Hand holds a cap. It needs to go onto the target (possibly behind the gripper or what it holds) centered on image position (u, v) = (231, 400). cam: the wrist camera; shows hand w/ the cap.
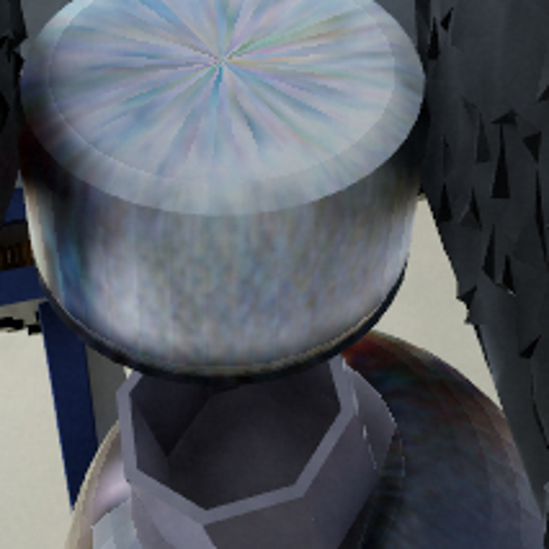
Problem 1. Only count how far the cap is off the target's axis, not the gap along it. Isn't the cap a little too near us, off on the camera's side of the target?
Yes
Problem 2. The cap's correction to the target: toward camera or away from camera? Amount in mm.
Away from camera, 4.0 mm.
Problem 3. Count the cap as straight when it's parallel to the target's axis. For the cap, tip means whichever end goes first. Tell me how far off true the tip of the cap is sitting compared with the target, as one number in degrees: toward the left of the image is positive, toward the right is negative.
14°
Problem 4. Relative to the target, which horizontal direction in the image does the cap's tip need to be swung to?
Right
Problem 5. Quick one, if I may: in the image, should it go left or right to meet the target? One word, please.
left
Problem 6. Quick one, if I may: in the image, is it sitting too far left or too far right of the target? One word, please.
right
